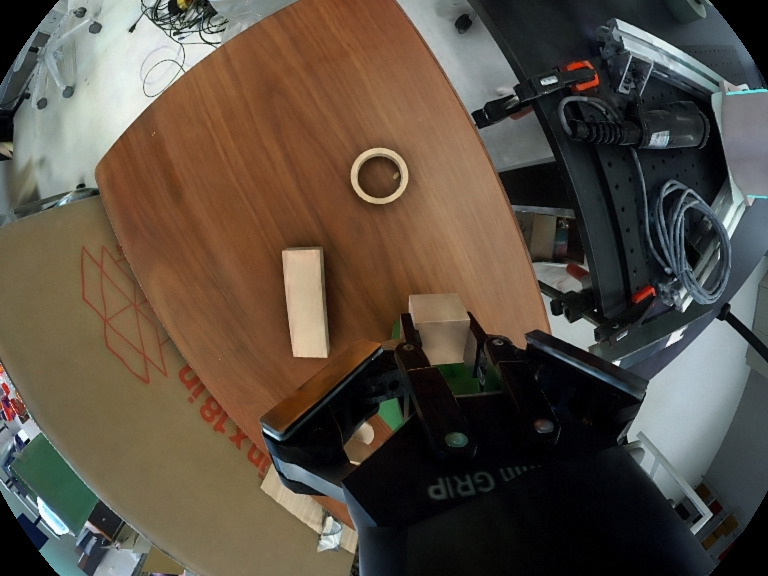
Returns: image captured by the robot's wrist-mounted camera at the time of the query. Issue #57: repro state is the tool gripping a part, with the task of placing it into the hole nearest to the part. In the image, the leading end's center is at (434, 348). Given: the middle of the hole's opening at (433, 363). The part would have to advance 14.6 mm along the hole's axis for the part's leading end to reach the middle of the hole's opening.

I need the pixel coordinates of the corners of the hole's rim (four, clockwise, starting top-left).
(405, 350), (452, 349), (464, 376), (409, 379)
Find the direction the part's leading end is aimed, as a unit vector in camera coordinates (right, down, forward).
[0.02, 0.89, 0.45]
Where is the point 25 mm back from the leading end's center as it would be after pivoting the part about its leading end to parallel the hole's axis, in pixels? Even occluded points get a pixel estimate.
(436, 308)
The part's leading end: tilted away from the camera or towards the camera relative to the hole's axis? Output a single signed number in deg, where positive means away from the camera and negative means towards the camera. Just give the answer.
10
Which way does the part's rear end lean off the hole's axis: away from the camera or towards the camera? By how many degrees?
Towards, 10 degrees
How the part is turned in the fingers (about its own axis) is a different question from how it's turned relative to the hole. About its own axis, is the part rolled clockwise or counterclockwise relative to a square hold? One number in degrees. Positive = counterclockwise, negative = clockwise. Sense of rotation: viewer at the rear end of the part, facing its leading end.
0
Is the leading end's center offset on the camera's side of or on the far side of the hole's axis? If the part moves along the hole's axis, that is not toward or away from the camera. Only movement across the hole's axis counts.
Camera's side
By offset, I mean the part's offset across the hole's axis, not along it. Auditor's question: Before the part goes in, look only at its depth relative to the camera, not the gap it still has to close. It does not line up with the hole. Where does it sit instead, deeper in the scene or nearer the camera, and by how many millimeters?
Nearer the camera, 8 mm
